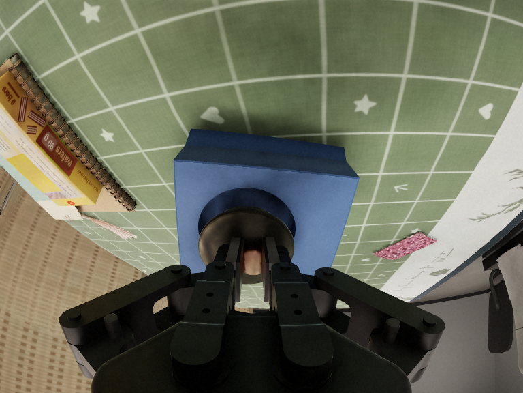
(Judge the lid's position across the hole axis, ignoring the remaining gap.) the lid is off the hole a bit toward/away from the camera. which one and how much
away, 4.7 mm
